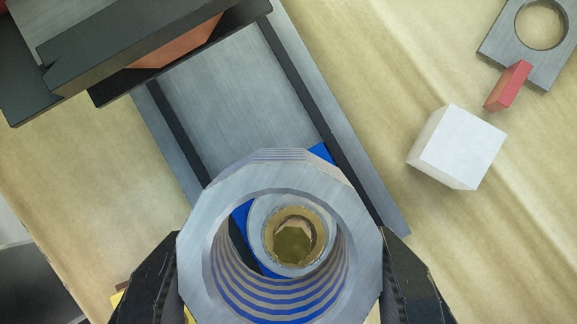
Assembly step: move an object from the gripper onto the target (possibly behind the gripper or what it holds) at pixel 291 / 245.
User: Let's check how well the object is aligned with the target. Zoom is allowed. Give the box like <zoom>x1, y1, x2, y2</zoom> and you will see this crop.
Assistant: <zoom>170, 114, 380, 324</zoom>
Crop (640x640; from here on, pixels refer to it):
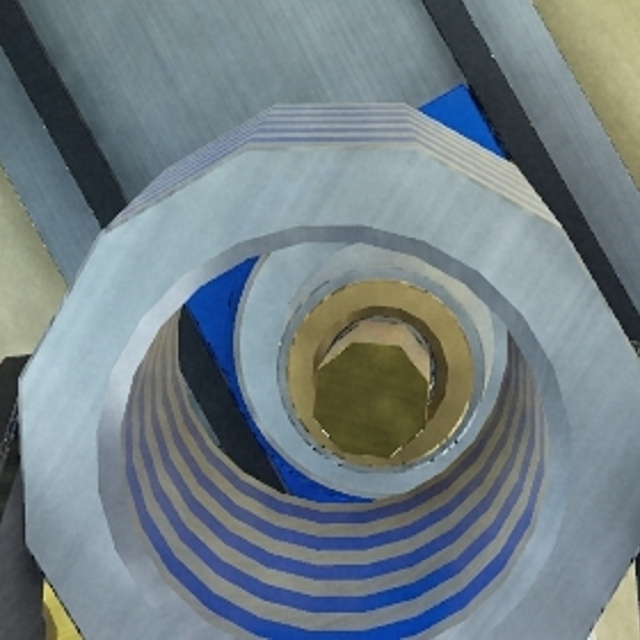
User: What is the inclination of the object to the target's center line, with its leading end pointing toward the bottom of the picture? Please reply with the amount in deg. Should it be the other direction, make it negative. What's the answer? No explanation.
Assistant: -7.2
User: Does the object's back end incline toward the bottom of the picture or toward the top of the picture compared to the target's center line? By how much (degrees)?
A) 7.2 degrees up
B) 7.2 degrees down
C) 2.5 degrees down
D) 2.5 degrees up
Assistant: B
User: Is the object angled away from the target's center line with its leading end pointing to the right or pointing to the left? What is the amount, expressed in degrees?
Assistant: 1.8 degrees left
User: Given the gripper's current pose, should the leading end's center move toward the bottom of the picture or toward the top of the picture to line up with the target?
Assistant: Down
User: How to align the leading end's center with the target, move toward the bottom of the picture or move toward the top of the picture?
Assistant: Down
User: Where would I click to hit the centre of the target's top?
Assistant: [371, 400]
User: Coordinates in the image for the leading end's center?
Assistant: [342, 339]
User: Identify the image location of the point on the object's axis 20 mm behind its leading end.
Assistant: [339, 386]
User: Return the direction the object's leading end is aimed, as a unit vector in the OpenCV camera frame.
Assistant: [0.00, -0.09, 1.00]
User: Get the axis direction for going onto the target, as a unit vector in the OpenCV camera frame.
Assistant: [0.04, 0.03, 1.00]
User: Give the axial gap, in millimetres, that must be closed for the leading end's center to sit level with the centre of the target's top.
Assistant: Hard to tell from nearly end-on: roughly 1 to 20 mm. A look from the side would settle it.
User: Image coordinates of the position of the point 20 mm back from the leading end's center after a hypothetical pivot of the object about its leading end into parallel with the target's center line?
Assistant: [331, 357]
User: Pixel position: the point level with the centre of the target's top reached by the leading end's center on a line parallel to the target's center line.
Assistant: [345, 335]
